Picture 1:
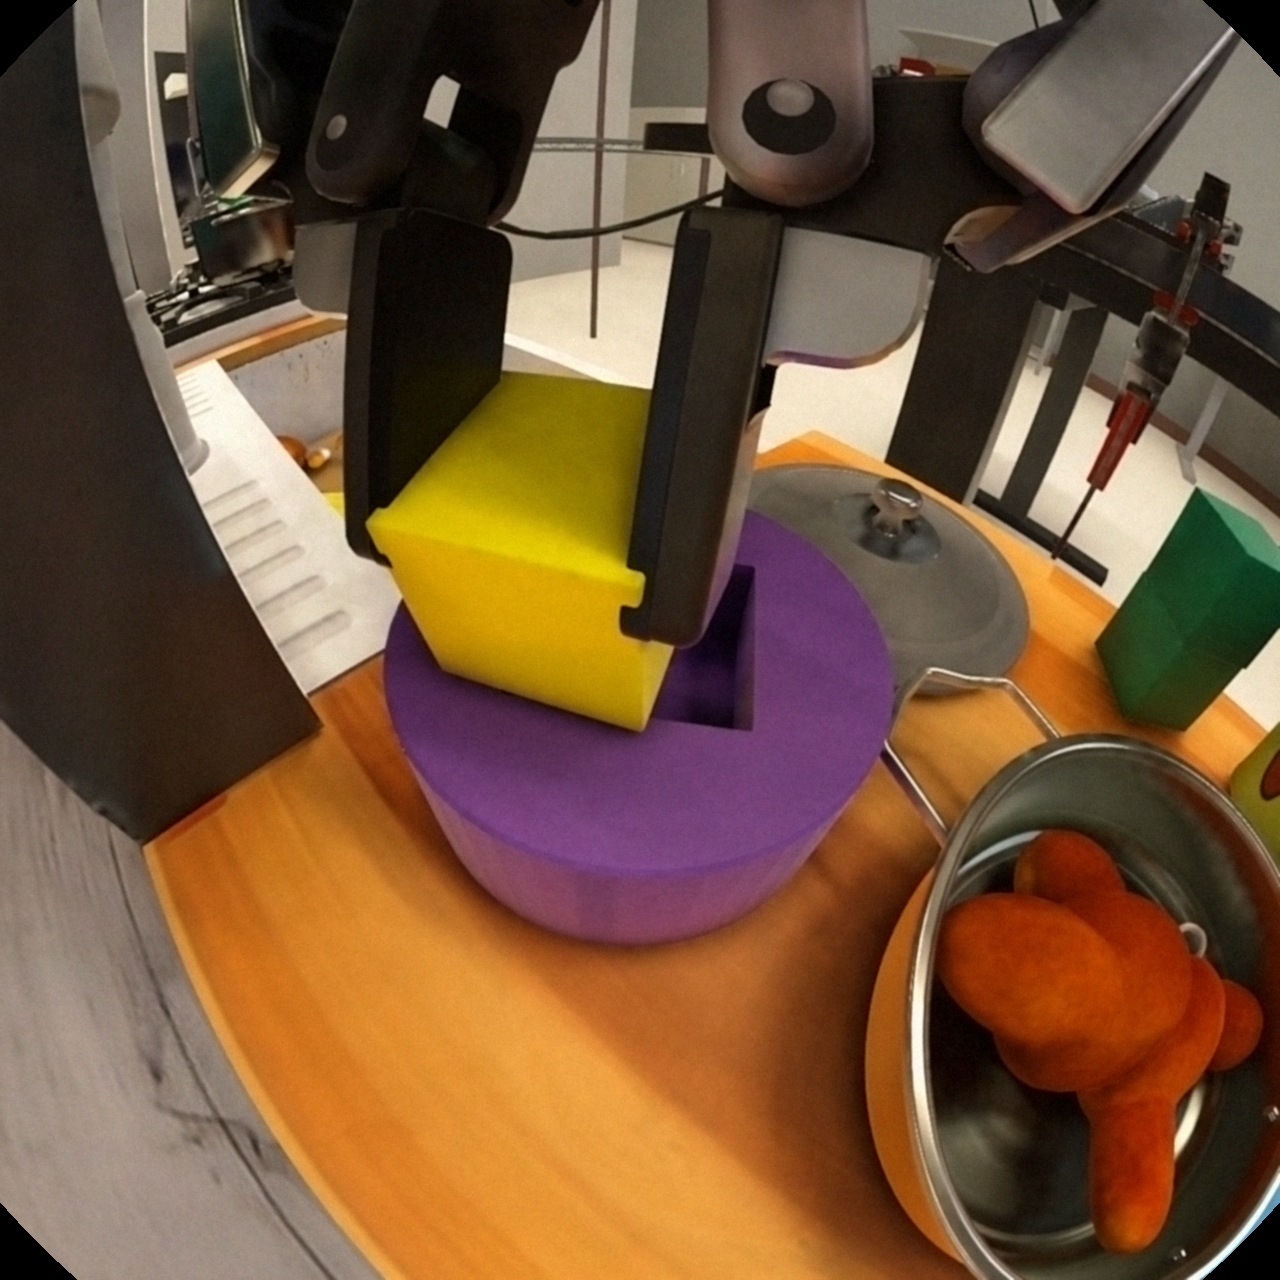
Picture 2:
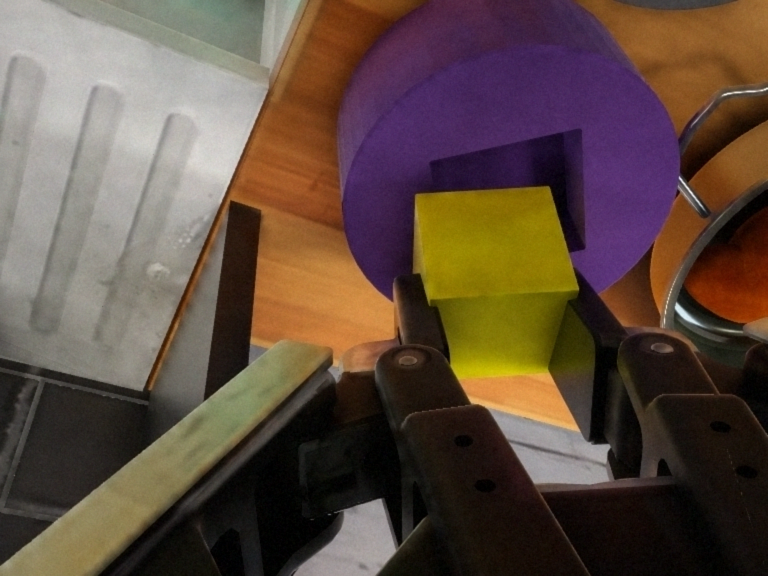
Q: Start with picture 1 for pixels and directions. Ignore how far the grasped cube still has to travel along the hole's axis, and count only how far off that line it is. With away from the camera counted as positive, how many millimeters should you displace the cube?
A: 1.9 mm
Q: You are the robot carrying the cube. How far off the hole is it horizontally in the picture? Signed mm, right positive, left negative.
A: -9.4 mm
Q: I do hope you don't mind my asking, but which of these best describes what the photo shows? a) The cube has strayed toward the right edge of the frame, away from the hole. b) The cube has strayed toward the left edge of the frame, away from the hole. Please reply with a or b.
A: b
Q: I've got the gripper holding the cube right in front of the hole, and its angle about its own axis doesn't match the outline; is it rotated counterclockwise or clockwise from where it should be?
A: It's rotated 10° clockwise from where it should be.
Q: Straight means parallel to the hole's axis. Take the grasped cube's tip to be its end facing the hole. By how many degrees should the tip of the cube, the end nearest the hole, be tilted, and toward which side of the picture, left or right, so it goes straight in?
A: 4° to the left
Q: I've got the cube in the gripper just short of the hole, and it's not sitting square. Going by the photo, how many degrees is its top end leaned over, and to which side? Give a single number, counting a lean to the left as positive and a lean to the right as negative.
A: 4°
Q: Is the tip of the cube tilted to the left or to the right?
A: The tip is tilted to the right.
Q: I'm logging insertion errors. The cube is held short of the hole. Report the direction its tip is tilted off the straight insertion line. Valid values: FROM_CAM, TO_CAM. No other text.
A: FROM_CAM
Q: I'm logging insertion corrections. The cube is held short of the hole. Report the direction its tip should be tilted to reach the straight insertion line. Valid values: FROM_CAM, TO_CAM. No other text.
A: TO_CAM
